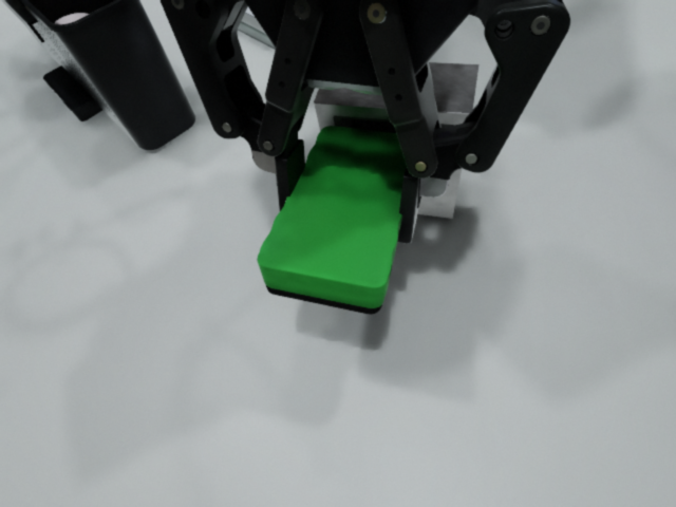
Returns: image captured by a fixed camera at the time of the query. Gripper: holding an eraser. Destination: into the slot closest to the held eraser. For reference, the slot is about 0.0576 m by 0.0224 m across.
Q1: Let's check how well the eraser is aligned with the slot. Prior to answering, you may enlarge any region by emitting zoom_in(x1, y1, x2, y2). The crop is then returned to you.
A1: zoom_in(230, 90, 520, 380)
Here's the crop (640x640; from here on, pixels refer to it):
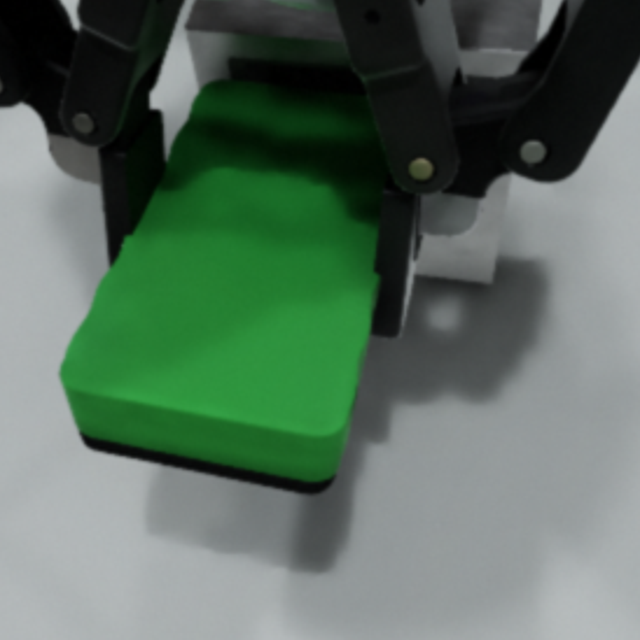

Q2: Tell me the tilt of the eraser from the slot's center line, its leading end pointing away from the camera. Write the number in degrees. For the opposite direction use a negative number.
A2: 11

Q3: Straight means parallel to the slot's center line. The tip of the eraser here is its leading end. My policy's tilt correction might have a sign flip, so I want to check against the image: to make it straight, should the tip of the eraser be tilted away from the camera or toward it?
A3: The tip should be tilted toward the camera.

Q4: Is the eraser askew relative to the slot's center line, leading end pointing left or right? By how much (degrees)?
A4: right, 3°

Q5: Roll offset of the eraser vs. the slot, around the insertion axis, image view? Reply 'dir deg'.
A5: cw 2

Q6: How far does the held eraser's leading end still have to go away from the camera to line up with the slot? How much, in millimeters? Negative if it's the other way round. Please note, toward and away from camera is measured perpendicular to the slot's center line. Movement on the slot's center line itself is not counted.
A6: -6.2

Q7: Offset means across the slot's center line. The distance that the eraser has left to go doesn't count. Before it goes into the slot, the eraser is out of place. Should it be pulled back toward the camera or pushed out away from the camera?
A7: Pulled back

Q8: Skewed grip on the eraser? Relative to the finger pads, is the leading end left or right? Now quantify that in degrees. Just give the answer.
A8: left, 1°

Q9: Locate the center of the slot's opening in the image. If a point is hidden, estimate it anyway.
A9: (358, 105)

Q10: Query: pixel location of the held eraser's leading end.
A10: (311, 120)

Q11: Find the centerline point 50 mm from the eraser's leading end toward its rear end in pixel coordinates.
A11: (262, 253)

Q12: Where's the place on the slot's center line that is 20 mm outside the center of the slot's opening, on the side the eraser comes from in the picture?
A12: (343, 166)

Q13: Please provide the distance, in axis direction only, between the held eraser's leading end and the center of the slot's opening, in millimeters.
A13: 3.2 mm

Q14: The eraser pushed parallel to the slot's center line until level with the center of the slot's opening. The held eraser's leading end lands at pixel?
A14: (314, 111)

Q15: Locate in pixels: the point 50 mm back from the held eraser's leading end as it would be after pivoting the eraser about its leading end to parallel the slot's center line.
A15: (267, 281)

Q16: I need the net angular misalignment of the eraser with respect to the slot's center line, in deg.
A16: 11°
